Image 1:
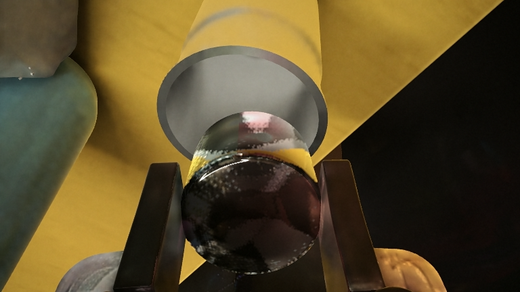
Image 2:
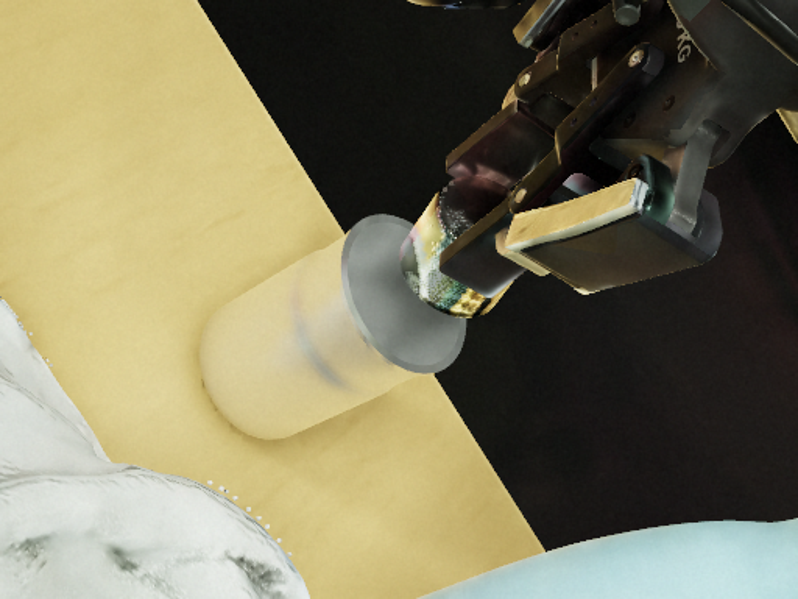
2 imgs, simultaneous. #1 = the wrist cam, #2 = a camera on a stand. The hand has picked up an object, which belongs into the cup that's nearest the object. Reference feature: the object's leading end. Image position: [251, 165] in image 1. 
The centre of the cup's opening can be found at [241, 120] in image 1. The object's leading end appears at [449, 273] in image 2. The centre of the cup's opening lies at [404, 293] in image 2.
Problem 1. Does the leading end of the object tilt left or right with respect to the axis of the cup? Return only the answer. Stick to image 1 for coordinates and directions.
left

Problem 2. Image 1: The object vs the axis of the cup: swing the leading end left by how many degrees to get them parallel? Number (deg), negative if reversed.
-3

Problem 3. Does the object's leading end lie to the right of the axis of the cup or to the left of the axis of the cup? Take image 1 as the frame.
right

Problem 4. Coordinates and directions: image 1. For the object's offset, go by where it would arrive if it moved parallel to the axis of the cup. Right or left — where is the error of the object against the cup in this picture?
Right

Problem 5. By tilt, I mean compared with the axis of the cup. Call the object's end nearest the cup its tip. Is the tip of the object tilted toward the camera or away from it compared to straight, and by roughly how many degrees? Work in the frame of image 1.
Away from the camera, 21°

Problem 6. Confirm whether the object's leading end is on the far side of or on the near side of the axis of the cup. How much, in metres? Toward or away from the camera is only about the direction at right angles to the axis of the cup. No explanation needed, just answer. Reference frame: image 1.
0.0048 m to the far side

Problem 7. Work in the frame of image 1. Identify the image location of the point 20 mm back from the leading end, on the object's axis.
[251, 197]

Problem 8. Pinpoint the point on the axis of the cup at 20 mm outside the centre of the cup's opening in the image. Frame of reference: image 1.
[233, 162]

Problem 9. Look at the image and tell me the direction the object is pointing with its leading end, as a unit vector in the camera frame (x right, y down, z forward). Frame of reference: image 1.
[-0.01, -0.40, 0.92]

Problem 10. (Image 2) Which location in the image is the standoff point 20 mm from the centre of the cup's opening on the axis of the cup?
[444, 272]

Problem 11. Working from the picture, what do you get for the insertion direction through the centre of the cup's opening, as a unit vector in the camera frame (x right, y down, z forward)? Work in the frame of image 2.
[-0.67, 0.35, 0.65]

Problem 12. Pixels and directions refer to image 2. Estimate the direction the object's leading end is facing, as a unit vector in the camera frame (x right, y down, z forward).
[-0.39, 0.57, 0.72]

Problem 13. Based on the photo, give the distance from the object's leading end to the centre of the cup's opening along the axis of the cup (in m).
0.0156

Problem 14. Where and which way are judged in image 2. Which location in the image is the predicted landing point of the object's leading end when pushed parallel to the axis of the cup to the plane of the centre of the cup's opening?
[417, 289]

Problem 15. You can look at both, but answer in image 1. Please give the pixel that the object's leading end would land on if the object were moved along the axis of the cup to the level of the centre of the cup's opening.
[256, 133]
